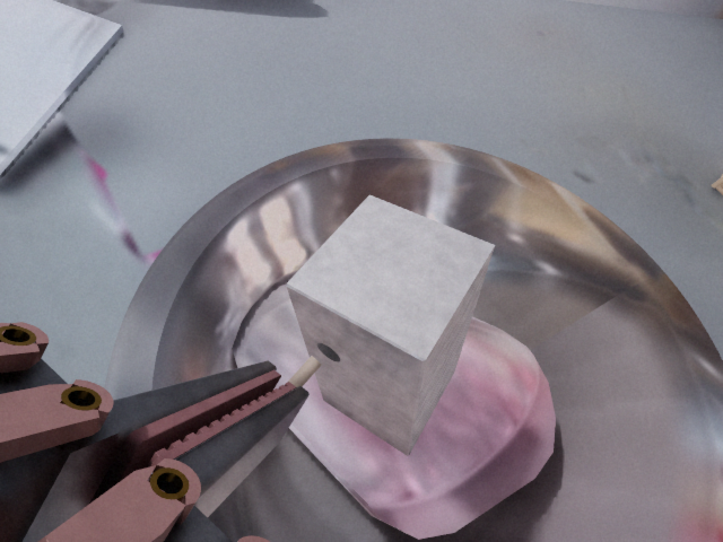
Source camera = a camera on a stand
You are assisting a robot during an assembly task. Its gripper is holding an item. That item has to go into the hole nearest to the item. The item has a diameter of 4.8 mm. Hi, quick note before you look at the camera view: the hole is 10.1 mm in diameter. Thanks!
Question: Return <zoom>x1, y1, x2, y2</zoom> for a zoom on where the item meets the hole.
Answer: <zoom>270, 300, 390, 420</zoom>
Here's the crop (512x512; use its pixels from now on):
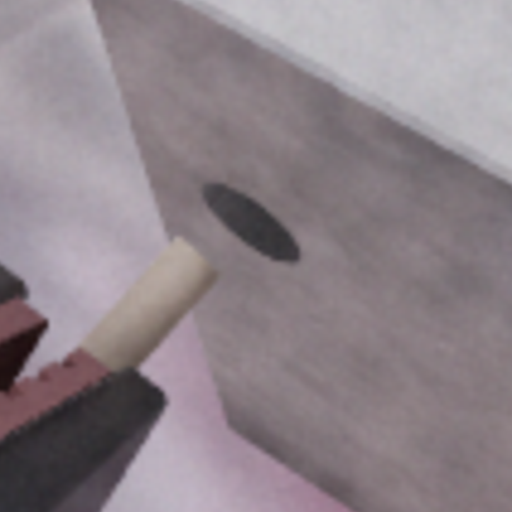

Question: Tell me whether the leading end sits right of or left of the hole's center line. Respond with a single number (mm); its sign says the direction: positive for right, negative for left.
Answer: -1.6

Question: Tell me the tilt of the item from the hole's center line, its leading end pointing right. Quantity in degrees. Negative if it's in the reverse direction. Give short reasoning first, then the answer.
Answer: Leading end at (199, 255)
10 mm back along its center line: (111, 353)
If it were straight, that would be at (120, 357)
The difference has a component of 9.7 px left
At about 12.86 px/mm, that's 9.7 / 12.86 = 0.8 mm
Its back end leans asin(0.8 / 10) = 5° that way, so its leading end points right
=> 5

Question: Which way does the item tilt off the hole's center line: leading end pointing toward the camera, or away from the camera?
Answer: Toward

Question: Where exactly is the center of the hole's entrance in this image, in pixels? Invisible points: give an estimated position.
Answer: (250, 222)

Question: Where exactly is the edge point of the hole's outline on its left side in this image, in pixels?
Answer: (201, 184)

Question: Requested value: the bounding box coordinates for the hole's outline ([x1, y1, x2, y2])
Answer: [200, 181, 300, 263]

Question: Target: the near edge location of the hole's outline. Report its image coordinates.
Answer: (262, 207)

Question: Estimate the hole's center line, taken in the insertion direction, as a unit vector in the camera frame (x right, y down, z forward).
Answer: [0.55, -0.67, 0.50]

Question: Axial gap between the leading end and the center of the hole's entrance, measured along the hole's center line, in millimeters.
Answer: 5.3 mm

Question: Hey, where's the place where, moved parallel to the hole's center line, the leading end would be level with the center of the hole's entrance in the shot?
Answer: (238, 205)

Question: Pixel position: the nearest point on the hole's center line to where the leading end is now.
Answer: (211, 272)

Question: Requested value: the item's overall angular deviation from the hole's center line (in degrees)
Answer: 14 degrees
